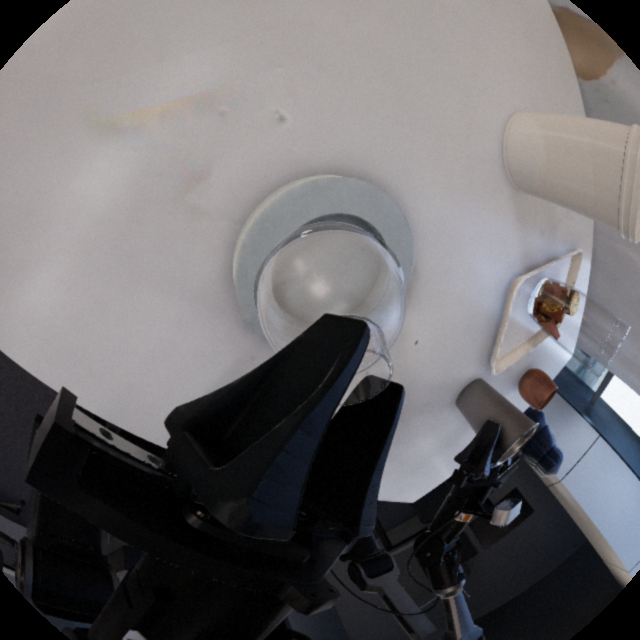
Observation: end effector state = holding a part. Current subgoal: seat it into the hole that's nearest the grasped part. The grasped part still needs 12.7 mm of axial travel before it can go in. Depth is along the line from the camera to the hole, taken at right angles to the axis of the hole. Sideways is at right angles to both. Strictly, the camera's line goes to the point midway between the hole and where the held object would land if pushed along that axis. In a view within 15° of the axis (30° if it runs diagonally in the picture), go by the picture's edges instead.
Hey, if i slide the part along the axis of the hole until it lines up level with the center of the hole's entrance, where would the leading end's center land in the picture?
(320, 274)

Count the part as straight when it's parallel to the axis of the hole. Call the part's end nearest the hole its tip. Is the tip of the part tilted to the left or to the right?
The tip is tilted to the right.

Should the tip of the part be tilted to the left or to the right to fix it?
The tip should be tilted to the left.

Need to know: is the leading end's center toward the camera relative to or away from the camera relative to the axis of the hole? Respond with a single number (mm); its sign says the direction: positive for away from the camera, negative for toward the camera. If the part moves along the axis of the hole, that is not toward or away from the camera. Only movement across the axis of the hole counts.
-8

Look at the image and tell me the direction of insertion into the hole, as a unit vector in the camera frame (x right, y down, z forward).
[-0.33, -0.51, 0.79]

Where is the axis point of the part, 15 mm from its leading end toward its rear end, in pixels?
(330, 296)

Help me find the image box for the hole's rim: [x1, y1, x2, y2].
[271, 213, 388, 330]

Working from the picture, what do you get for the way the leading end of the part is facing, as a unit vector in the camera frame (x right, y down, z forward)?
[-0.09, -0.65, 0.76]

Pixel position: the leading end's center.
(327, 282)

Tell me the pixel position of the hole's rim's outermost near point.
(293, 232)

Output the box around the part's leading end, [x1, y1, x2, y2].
[262, 221, 390, 330]
